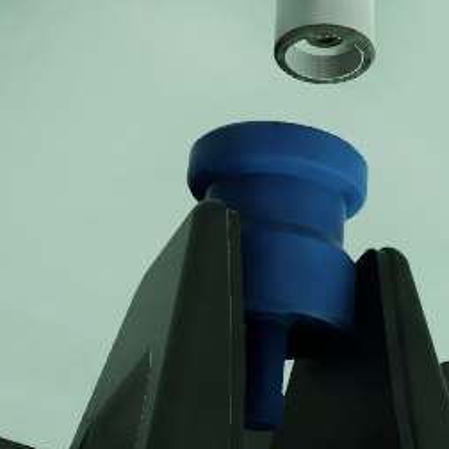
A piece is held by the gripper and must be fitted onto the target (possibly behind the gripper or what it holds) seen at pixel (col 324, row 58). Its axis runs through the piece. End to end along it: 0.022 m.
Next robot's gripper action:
Tilt the piece's rear end 3° right and 4° to the near side, pivoting on its leading end. Move the piece 0.0035 m right and 0.0025 m to the near side. Then push it straight on.
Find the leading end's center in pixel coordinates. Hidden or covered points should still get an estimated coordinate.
(279, 158)
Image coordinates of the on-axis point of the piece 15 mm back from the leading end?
(265, 334)
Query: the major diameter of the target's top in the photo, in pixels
101
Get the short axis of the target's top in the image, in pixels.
56
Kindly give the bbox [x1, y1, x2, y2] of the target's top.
[274, 29, 374, 86]
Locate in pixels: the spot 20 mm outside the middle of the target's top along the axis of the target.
(322, 280)
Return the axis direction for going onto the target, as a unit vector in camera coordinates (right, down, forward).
[-0.01, -0.88, 0.48]
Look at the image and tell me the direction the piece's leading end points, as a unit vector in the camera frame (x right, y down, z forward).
[0.04, -0.91, 0.42]
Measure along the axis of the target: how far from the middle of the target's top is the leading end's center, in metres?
0.0081 m
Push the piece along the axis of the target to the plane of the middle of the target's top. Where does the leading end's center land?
(282, 74)
